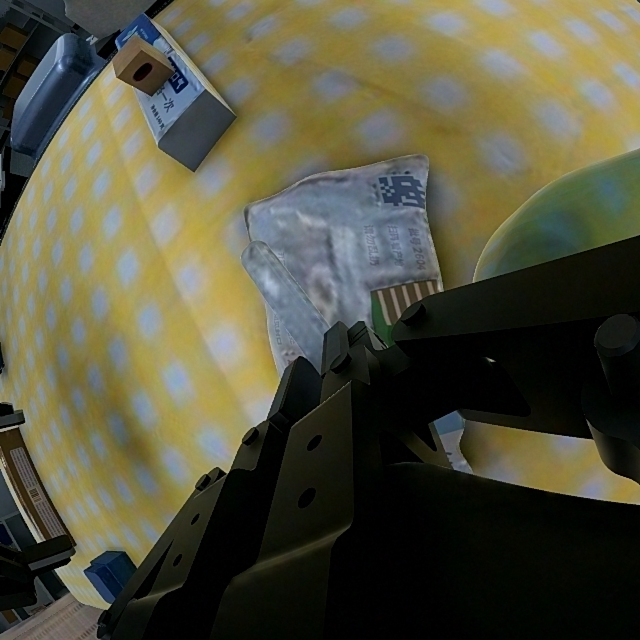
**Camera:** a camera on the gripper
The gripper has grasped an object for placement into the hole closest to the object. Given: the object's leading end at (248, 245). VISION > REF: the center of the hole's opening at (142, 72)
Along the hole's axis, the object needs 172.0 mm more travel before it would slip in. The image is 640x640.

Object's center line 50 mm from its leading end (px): (310, 336)

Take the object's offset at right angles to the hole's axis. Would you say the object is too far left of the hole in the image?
No

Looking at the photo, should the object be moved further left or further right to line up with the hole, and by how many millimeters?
Further left, 10.7 mm

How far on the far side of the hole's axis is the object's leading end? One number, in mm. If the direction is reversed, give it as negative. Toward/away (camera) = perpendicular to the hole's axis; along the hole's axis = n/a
0.9
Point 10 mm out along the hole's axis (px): (145, 77)
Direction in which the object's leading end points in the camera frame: [-0.55, -0.77, 0.31]
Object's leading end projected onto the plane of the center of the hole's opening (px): (156, 66)

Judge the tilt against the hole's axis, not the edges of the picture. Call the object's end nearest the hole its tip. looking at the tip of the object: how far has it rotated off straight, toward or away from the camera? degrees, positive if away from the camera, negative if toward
+12°

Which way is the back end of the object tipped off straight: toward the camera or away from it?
The back end is tipped toward the camera.
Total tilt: 13 degrees
